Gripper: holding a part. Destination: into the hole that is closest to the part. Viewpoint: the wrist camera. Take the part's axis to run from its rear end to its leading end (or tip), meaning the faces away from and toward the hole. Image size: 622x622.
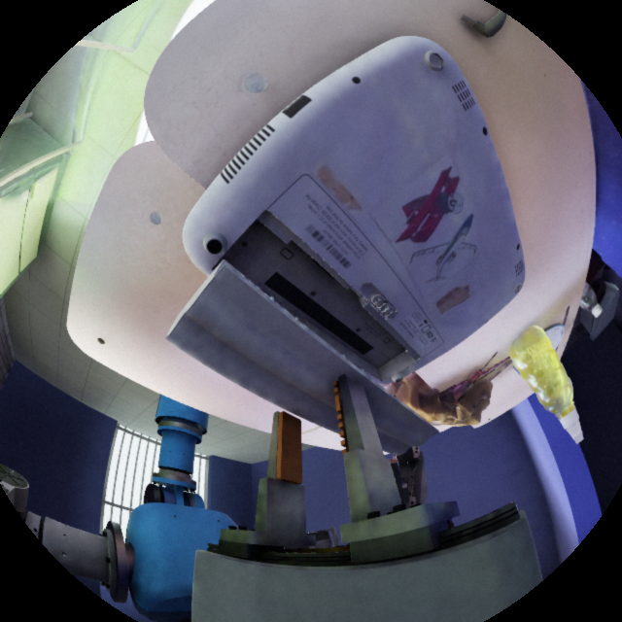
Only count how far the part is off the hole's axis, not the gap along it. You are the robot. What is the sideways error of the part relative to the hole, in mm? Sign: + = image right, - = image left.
-14.3 mm
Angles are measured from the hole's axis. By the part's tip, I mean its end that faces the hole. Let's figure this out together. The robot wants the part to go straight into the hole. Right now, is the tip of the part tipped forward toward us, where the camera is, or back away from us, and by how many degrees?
Back away from us, 8 degrees.
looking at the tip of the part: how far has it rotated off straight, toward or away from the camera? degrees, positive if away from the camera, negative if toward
+8°
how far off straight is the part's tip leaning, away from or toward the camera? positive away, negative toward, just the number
+8°
